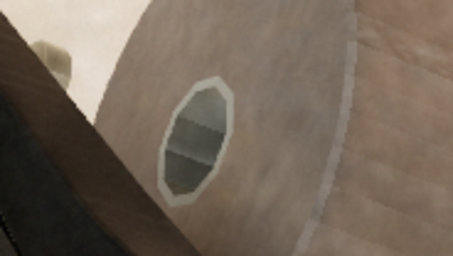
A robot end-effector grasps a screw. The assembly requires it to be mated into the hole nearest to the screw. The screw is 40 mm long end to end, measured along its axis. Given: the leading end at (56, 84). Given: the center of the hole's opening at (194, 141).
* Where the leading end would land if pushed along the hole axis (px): (168, 127)
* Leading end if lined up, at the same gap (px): (78, 97)
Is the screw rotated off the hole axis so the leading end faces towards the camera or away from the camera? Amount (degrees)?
0°
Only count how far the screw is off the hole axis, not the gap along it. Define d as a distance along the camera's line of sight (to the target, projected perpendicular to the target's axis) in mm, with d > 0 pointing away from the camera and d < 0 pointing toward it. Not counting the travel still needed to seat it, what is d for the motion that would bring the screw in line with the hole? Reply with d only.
-5.7
